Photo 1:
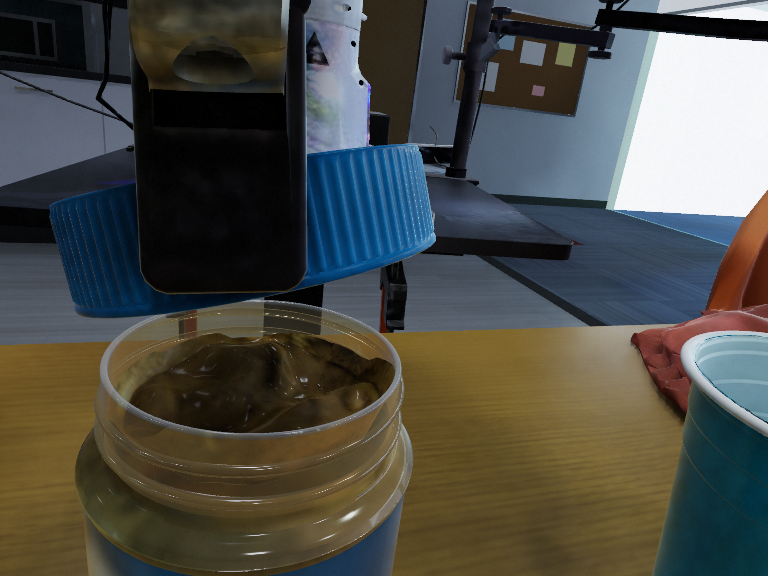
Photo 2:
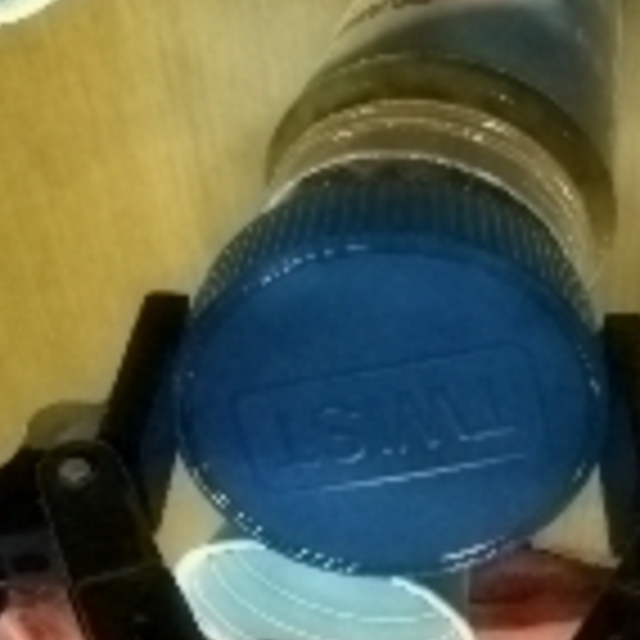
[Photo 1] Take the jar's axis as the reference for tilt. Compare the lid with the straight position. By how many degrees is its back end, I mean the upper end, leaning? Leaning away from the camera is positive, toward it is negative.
+11°

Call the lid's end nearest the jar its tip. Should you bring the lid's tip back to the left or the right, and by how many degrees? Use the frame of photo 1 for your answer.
The left, 15°
